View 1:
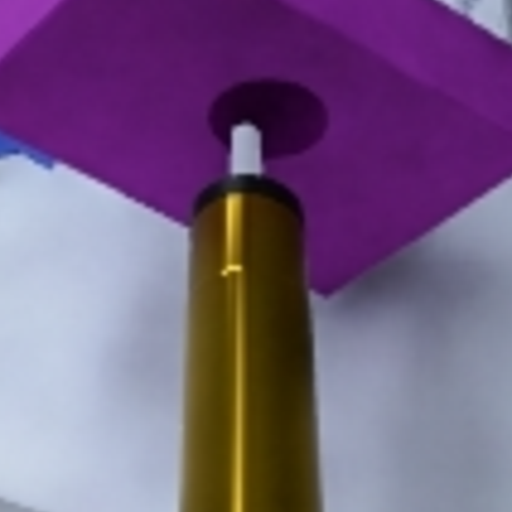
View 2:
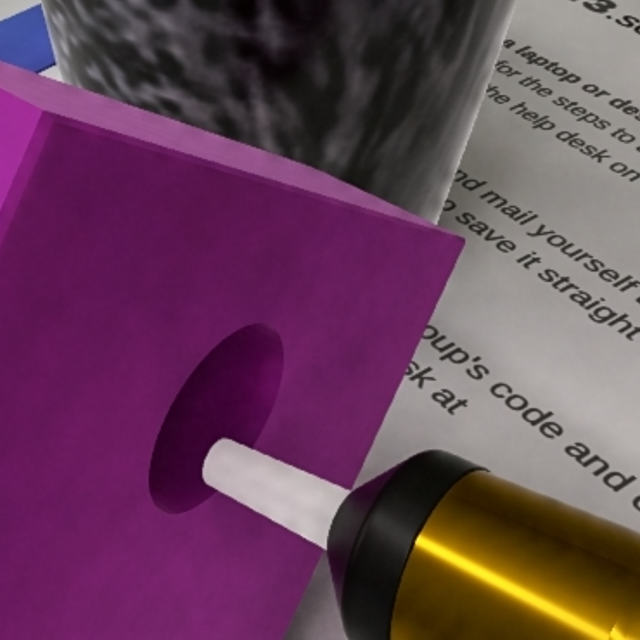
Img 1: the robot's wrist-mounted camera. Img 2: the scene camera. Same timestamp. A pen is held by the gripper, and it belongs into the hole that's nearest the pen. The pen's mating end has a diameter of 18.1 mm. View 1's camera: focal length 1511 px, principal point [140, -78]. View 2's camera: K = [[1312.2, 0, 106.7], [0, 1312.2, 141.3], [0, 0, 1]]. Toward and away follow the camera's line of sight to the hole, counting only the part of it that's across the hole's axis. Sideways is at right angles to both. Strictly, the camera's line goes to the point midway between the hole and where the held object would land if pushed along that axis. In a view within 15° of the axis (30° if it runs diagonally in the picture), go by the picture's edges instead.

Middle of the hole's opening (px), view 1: [268, 119]
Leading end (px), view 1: [245, 134]
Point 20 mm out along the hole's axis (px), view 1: [267, 210]
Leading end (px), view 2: [218, 461]
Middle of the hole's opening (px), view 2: [219, 419]
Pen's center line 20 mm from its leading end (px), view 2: [397, 549]
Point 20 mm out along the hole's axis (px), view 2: [389, 526]
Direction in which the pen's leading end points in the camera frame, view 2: [-0.73, -0.23, 0.64]
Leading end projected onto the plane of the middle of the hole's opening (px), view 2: [193, 445]
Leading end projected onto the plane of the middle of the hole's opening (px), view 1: [245, 121]
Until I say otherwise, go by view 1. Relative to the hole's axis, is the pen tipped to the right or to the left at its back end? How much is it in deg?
1° right
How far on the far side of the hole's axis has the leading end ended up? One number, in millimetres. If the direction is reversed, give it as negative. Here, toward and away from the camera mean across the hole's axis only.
0.5
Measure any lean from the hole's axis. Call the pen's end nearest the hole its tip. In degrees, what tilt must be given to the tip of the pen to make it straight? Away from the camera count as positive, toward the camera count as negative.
-9°
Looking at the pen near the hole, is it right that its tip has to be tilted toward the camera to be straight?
Yes
